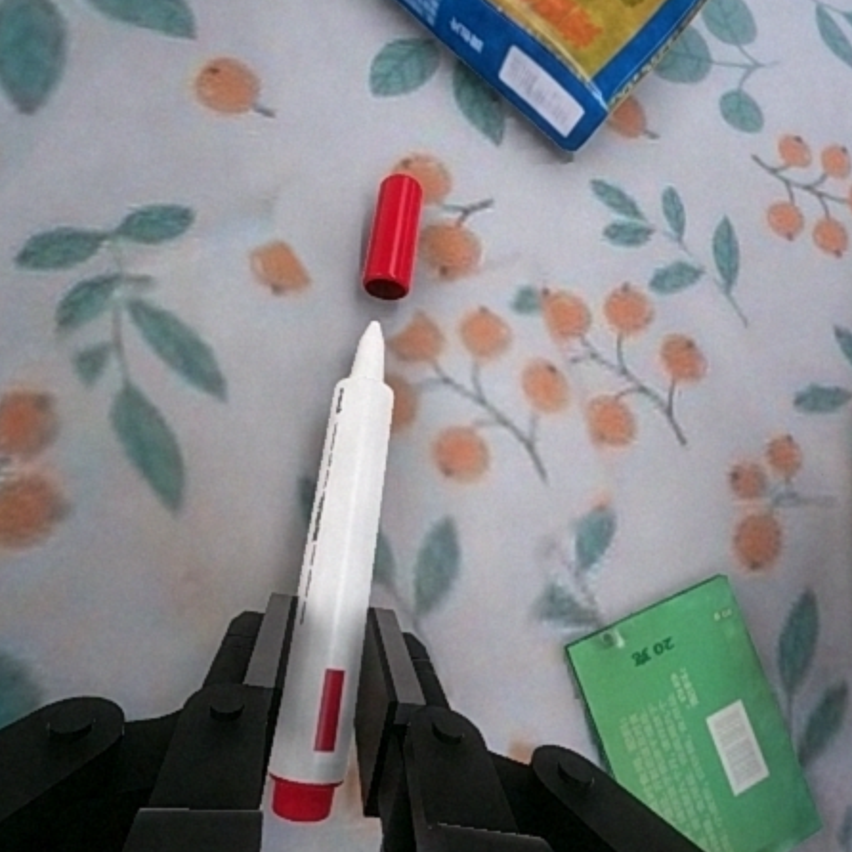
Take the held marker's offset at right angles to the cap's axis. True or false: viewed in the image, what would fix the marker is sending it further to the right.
True
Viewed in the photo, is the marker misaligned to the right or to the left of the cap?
Left
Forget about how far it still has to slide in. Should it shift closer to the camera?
No
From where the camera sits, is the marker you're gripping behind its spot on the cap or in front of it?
In front
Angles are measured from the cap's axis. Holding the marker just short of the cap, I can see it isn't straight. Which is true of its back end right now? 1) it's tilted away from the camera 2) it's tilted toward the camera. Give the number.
2
